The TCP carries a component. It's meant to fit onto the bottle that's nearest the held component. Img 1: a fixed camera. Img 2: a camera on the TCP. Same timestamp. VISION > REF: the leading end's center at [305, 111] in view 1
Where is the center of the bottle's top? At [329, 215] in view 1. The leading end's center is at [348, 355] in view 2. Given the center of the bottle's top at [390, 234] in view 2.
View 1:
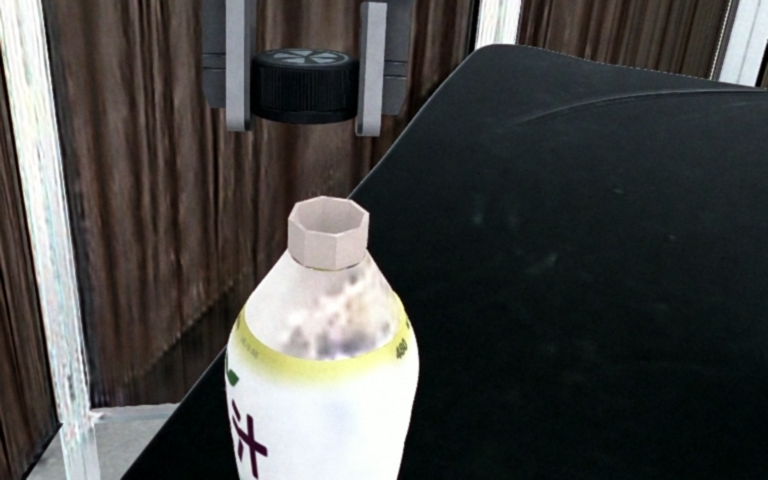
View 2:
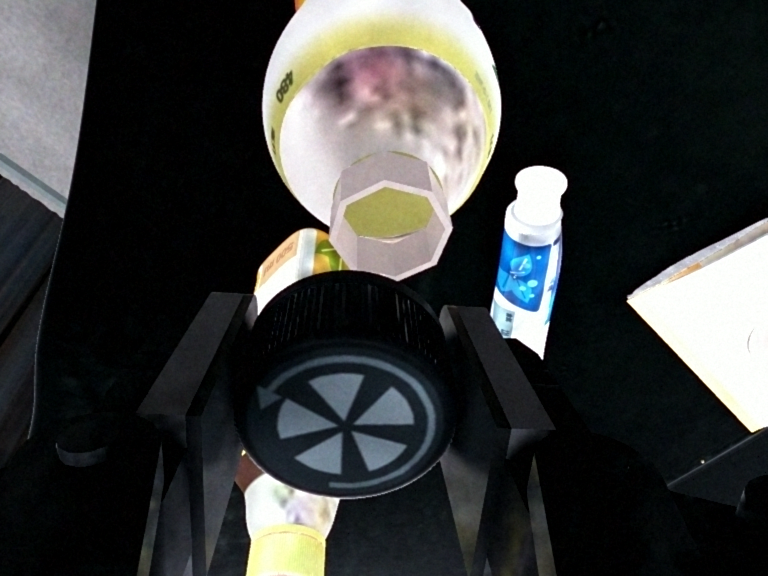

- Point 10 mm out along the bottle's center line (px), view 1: [330, 187]
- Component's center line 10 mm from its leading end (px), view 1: [305, 77]
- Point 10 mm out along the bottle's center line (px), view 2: [392, 263]
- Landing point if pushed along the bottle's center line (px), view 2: [351, 231]
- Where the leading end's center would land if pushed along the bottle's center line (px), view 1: [303, 214]
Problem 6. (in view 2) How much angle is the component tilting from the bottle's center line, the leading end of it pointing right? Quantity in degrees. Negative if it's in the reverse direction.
0
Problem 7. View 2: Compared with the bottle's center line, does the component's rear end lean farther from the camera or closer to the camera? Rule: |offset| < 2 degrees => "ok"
Closer
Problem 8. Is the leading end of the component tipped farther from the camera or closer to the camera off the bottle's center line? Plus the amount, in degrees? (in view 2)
10 degrees farther
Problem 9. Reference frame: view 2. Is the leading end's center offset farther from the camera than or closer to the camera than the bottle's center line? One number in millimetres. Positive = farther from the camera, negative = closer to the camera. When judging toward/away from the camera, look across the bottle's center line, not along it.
-1
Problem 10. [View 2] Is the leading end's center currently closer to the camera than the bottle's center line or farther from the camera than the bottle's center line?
Closer
